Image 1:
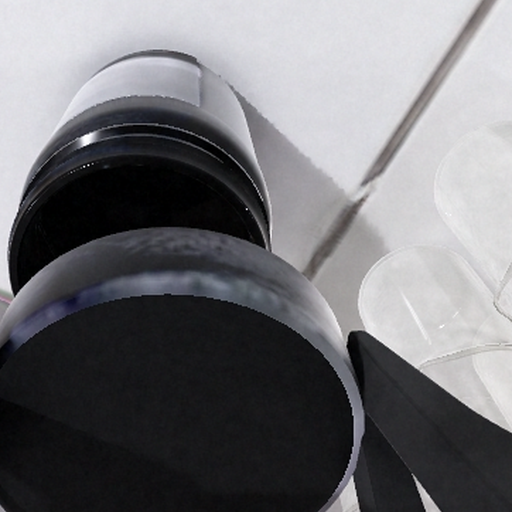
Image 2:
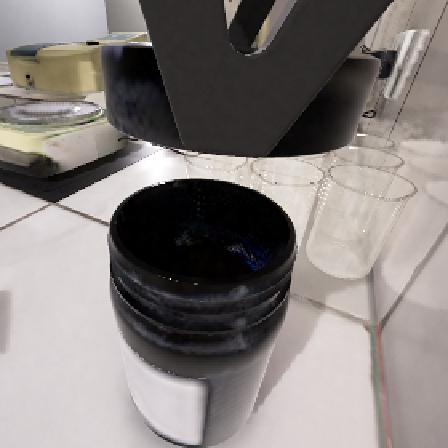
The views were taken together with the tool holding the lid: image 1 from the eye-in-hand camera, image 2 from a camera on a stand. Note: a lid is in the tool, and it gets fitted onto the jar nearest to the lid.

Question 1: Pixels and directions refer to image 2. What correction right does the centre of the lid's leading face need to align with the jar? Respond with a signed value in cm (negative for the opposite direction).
-0.47
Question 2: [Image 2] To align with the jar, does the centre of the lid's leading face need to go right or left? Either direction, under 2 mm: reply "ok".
left
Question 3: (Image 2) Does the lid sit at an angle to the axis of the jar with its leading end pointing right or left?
left
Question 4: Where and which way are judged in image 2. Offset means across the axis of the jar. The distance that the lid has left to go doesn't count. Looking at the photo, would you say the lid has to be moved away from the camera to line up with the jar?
No
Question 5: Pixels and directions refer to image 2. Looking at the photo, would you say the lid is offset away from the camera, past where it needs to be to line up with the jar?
Yes
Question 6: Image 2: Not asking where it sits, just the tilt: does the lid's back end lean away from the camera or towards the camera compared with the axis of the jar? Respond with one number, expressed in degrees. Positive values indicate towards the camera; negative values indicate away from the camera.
0
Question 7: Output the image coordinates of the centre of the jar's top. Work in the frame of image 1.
[139, 278]
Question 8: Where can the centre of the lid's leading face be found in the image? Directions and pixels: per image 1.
[169, 380]
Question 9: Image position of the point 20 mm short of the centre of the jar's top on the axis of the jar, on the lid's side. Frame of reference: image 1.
[132, 331]
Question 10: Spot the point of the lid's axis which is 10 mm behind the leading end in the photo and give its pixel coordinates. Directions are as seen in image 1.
[168, 419]
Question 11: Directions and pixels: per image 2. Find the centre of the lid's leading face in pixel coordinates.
[224, 118]
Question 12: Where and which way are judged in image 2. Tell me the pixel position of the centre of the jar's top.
[201, 215]
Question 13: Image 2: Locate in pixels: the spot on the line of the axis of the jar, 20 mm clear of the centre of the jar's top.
[205, 155]
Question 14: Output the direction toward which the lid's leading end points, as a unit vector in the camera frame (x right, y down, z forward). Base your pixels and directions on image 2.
[-0.04, 0.86, 0.52]
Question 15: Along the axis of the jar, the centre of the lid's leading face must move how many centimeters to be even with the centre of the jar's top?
2.84 cm
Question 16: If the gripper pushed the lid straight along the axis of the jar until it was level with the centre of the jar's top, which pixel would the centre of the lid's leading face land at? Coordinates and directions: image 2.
[216, 204]
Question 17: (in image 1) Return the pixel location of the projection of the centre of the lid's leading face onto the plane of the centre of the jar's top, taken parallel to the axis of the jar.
[172, 298]
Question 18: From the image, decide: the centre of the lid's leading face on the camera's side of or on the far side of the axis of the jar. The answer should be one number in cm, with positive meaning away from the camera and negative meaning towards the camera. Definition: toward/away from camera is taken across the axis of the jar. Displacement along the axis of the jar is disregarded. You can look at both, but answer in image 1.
0.45
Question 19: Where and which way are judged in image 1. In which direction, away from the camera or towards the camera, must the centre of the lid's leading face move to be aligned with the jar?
towards
